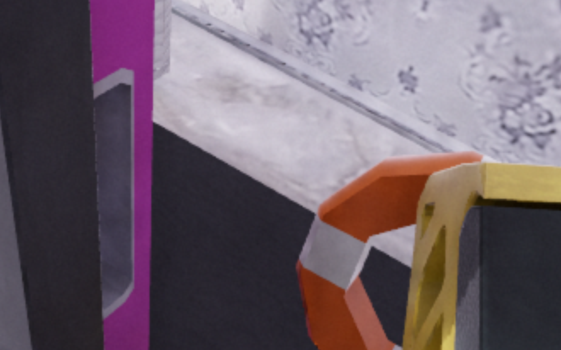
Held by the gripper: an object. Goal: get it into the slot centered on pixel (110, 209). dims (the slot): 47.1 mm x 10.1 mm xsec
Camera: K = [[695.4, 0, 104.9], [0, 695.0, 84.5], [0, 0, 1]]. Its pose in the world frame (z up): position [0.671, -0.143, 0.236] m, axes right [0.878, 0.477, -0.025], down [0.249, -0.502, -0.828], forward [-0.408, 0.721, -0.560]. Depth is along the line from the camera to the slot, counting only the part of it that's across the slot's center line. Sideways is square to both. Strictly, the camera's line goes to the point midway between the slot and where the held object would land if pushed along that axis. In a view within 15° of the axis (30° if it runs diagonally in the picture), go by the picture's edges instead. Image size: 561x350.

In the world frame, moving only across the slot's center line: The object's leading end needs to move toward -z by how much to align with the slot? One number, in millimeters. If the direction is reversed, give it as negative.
-7.4
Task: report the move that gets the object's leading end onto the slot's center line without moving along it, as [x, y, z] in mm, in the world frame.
[-7.2, -24.3, 7.4]
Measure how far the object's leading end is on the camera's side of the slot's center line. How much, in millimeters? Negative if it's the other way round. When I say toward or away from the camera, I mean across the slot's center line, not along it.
-21.9
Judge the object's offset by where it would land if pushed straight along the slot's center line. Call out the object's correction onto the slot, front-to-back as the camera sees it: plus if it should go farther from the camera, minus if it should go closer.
-21.9 mm
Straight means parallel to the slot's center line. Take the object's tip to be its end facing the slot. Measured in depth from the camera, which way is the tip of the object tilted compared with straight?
Toward the camera
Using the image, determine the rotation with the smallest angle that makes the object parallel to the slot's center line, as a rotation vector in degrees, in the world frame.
[-1, -3, -7]
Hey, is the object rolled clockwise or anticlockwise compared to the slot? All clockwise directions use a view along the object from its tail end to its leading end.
Clockwise
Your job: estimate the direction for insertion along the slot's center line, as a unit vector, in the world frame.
[-0.96, 0.29, 0.00]
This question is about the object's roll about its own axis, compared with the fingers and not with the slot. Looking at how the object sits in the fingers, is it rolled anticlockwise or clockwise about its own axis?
Clockwise
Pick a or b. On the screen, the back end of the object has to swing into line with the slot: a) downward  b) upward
a
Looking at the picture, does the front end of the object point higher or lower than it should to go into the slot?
lower
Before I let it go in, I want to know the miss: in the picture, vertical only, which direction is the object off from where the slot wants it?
Up
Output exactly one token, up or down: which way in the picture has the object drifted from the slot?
up
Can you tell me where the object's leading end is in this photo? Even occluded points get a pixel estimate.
(312, 231)
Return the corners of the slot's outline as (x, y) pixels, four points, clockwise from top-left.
(81, 105), (131, 76), (132, 286), (93, 319)
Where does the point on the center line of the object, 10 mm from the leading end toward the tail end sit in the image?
(369, 260)
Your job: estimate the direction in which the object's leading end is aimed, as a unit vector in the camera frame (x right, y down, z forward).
[-0.79, -0.38, 0.48]
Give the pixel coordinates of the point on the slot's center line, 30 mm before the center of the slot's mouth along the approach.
(264, 314)
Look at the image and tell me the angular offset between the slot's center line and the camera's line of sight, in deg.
59.0
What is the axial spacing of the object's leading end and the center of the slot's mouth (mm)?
23.3
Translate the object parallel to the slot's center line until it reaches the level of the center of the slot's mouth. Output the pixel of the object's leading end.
(204, 169)
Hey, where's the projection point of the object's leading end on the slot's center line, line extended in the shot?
(225, 287)
